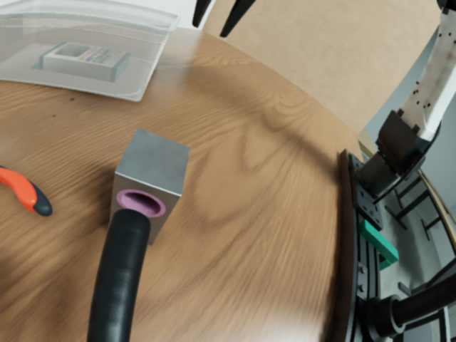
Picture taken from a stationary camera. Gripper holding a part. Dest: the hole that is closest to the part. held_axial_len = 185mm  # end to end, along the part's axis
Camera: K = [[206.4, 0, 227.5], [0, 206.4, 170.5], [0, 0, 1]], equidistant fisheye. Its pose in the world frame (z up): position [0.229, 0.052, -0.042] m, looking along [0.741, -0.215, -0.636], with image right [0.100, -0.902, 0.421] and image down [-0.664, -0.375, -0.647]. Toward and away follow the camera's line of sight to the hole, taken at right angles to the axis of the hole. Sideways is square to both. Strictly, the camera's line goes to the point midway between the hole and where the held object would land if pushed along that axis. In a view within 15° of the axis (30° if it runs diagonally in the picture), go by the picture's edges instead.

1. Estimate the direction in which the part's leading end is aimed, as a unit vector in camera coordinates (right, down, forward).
[-0.02, -0.69, 0.72]
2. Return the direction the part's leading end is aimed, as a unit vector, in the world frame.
[0.99, 0.12, -0.02]
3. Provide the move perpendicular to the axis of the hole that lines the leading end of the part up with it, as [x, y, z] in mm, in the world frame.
[0.2, -1.5, -3.4]
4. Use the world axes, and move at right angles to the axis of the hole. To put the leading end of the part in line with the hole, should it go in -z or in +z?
-z
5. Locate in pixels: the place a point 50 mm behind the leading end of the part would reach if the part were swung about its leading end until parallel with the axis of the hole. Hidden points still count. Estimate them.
[110, 323]
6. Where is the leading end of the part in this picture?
[133, 215]
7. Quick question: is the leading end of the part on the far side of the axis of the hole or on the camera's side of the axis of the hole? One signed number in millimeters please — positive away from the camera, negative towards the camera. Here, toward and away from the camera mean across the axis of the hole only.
-3
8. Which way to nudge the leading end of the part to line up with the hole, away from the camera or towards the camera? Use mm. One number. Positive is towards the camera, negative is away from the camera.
-3
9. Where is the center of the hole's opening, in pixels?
[140, 204]
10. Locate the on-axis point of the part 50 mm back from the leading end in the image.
[109, 323]
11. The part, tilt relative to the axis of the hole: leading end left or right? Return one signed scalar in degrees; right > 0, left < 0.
0
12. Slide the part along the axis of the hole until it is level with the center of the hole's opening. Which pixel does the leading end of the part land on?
[138, 200]
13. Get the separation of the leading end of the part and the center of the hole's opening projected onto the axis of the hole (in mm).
9 mm
